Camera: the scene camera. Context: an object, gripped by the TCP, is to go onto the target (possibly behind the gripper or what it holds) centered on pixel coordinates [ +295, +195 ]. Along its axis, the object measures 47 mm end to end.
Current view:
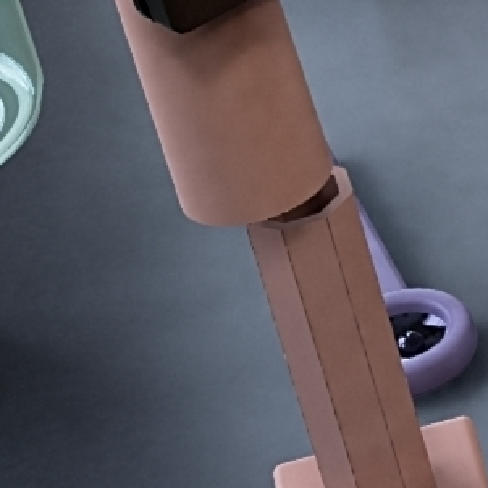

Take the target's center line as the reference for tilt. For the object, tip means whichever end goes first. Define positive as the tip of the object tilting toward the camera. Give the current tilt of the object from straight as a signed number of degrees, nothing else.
3
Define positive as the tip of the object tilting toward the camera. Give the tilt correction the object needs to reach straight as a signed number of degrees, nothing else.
-3
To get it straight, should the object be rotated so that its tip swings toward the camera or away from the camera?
Away from the camera
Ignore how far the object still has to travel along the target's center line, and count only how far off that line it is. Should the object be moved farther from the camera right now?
Yes
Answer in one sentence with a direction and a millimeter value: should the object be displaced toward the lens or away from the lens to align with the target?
It should be displaced 2.3 mm away from the lens.
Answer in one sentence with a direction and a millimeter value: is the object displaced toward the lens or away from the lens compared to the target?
It is displaced 2.3 mm toward the lens.
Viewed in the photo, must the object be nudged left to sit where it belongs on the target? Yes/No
No
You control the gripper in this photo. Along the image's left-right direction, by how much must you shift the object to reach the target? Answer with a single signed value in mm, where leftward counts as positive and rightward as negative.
-3.8 mm
